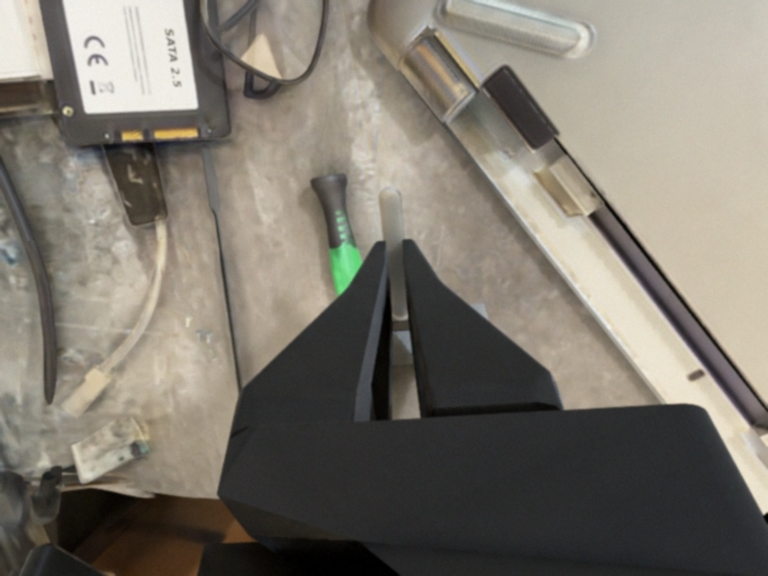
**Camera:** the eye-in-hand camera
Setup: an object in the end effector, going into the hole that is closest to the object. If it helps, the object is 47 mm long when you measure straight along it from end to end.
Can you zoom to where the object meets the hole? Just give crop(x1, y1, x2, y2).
crop(360, 230, 480, 350)
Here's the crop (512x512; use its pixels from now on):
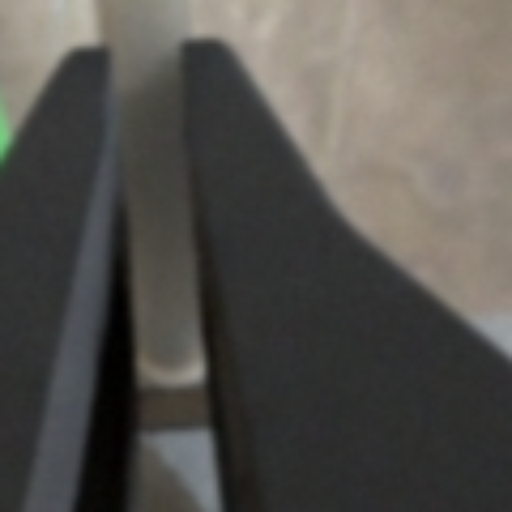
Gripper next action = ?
Shift the object 2.2 mm further from the camera. Then push it straight in.
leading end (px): (177, 385)
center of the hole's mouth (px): (182, 408)
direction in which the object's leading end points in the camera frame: [0.09, 0.81, 0.58]
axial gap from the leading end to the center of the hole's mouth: 4.1 mm
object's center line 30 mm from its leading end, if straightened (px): (137, 47)
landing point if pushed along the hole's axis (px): (182, 426)
